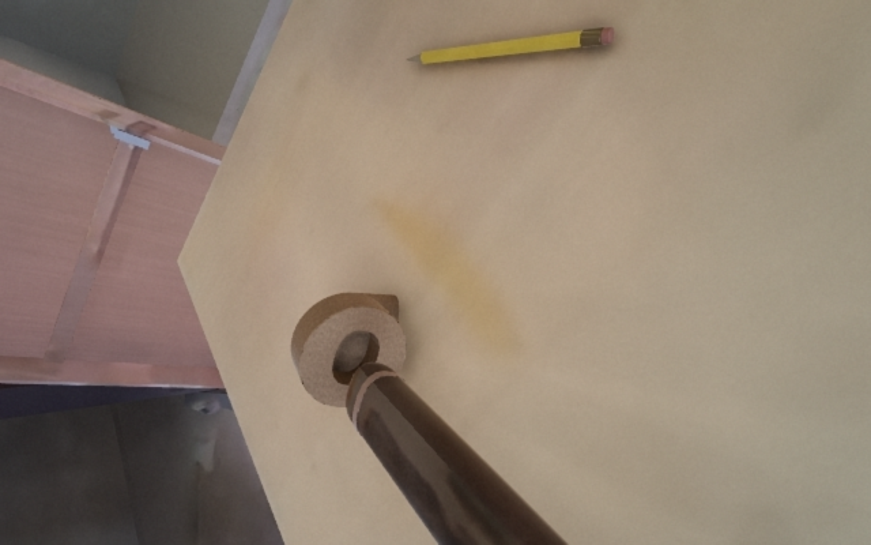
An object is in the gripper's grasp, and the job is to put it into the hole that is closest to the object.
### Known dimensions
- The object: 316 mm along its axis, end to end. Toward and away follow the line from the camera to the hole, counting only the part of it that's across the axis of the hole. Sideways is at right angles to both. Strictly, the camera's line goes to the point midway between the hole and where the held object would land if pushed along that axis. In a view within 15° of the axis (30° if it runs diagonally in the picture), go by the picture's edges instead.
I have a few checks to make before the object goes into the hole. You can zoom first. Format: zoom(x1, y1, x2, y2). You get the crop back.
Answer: zoom(160, 185, 520, 545)
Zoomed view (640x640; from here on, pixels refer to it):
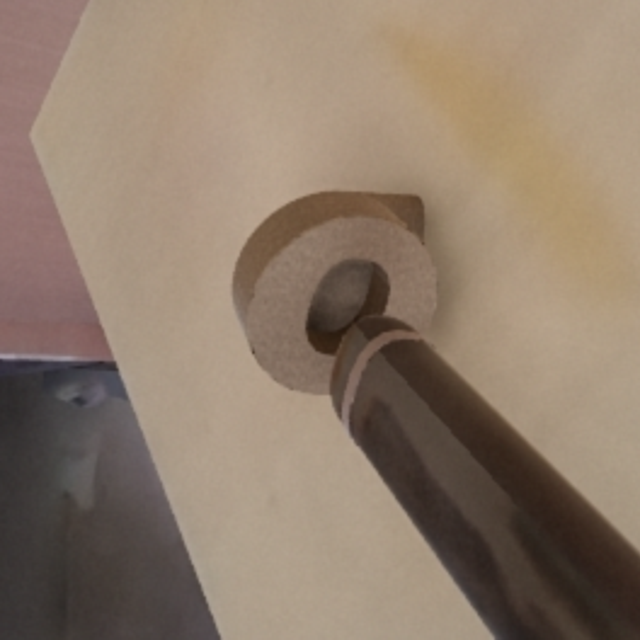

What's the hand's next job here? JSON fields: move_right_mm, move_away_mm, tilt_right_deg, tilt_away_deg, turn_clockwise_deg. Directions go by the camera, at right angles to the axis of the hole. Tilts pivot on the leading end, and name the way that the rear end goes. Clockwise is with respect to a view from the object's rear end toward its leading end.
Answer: {"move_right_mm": 4.4, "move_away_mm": -0.7, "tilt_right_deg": -4, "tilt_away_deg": 1, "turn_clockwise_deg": 0}
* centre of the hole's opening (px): [348, 308]
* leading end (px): [366, 361]
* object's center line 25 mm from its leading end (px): [404, 406]
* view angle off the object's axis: 37 deg
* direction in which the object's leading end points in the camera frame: [-0.52, -0.23, 0.82]
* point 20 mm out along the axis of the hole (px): [371, 339]
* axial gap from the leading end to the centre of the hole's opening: 26 mm
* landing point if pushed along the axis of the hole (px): [337, 318]
